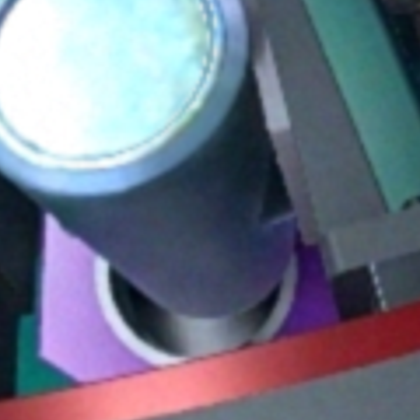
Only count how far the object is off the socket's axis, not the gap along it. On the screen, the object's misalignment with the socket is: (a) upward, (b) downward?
(a) upward

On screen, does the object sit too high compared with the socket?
Yes

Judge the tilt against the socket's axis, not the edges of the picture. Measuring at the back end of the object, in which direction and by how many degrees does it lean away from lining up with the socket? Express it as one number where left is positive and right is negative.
+4°

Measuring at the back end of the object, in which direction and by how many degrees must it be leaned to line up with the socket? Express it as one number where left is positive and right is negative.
-4°

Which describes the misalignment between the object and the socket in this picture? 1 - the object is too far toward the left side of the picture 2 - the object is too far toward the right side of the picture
2

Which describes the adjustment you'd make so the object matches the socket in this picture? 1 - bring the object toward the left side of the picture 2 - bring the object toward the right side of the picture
1

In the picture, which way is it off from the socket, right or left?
right

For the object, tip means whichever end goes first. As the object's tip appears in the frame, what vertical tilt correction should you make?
Tip tilted up

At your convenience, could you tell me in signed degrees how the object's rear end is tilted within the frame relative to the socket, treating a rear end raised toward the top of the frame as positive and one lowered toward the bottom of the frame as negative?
+6°

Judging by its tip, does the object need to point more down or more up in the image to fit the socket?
up
